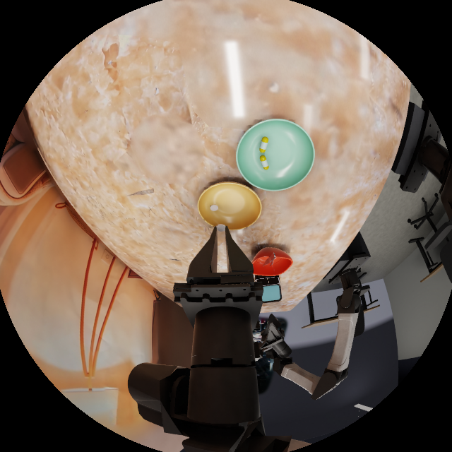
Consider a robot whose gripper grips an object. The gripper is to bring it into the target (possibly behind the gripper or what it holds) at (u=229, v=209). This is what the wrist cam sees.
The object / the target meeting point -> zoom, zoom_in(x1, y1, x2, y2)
zoom_in(190, 120, 330, 260)
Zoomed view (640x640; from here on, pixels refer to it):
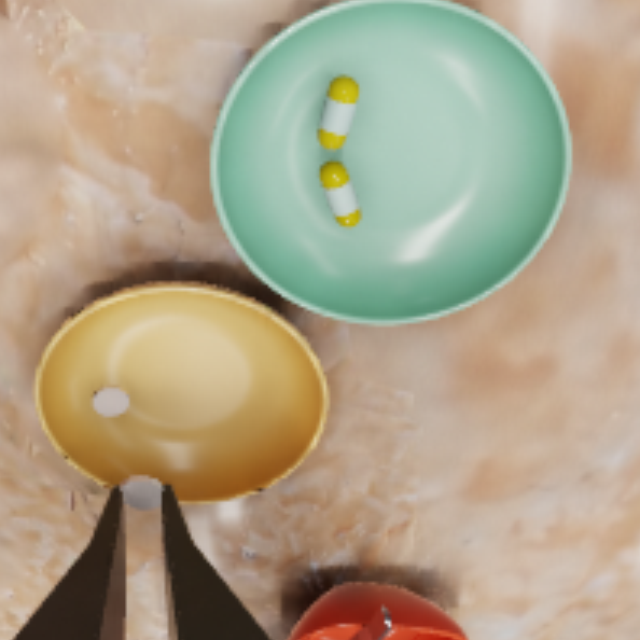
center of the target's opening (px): [179, 411]
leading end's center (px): [143, 486]
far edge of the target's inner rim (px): [170, 501]
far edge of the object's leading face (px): [142, 500]
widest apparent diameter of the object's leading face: 46 px
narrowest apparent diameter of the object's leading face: 28 px
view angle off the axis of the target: 43°
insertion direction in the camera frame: [0.06, -0.75, 0.66]
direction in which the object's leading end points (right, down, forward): [0.08, -0.77, 0.63]
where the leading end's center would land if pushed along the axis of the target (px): [154, 384]
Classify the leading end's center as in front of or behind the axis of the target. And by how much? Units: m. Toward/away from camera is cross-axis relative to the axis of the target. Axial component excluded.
in front, 0.0107 m
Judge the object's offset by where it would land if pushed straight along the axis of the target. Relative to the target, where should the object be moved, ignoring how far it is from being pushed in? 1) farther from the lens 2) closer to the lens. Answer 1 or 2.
1
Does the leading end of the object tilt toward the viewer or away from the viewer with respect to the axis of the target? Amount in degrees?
Unclear from this view: probably between 7° toward and 22° away. I'd look again from closer, or from another side.
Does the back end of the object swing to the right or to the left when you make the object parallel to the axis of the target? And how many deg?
Hard to tell from this view: somewhere between 14° left and 15° right. A closer look or another angle would help.
